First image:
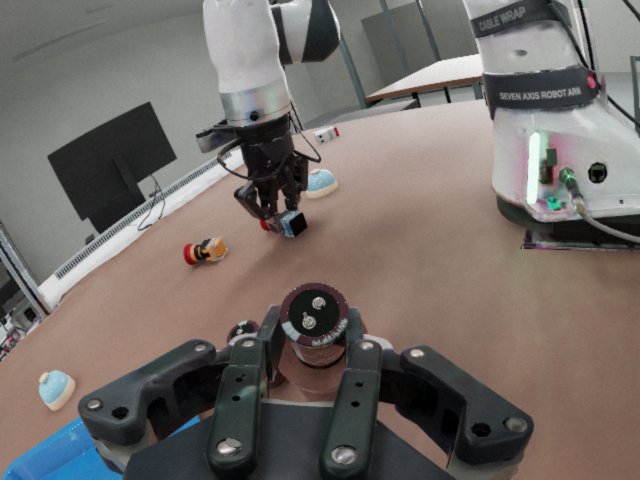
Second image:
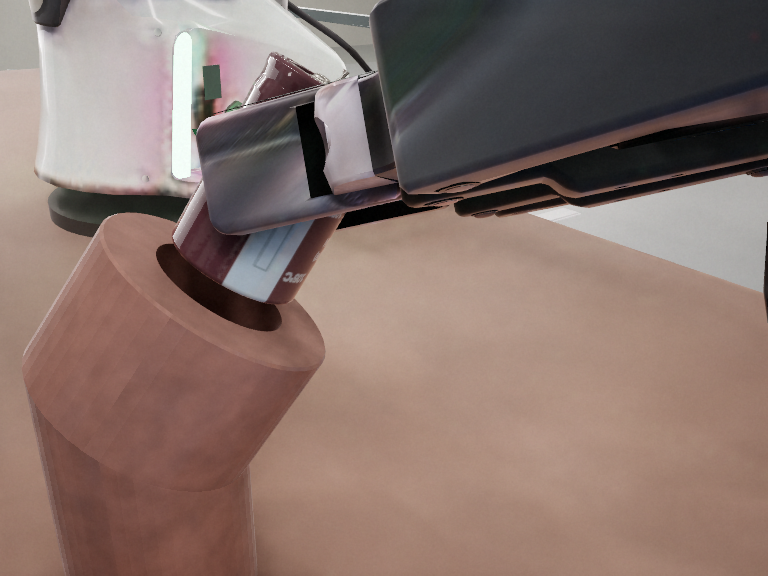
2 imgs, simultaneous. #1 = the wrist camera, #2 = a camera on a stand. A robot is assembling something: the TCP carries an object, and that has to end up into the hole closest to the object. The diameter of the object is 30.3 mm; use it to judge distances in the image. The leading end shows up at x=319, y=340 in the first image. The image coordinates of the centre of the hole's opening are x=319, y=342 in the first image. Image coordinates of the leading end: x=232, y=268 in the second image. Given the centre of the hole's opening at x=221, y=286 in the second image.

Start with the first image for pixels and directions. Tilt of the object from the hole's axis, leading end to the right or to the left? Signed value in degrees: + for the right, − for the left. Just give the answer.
+1
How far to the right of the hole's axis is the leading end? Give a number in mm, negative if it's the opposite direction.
0.0
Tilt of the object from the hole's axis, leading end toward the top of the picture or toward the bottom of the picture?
down
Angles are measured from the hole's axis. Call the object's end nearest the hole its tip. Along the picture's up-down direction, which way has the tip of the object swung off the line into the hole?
Downward
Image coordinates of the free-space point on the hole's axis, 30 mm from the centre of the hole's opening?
x=317, y=329
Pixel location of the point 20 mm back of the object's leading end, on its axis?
x=317, y=329
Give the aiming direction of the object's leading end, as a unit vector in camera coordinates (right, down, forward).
[0.05, 0.55, 0.83]
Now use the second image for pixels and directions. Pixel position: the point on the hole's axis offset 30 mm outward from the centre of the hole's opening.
x=294, y=176
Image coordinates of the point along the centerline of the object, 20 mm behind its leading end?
x=276, y=191
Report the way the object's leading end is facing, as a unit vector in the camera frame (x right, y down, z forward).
[-0.52, 0.82, 0.22]
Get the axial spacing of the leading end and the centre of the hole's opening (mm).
5.1
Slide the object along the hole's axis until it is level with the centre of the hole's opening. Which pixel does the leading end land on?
x=220, y=286
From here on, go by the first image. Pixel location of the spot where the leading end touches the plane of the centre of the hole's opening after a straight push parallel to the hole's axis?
x=319, y=342
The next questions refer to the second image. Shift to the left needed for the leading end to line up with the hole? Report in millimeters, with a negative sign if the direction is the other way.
-0.1
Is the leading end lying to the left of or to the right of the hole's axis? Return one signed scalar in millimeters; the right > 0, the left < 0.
-0.1
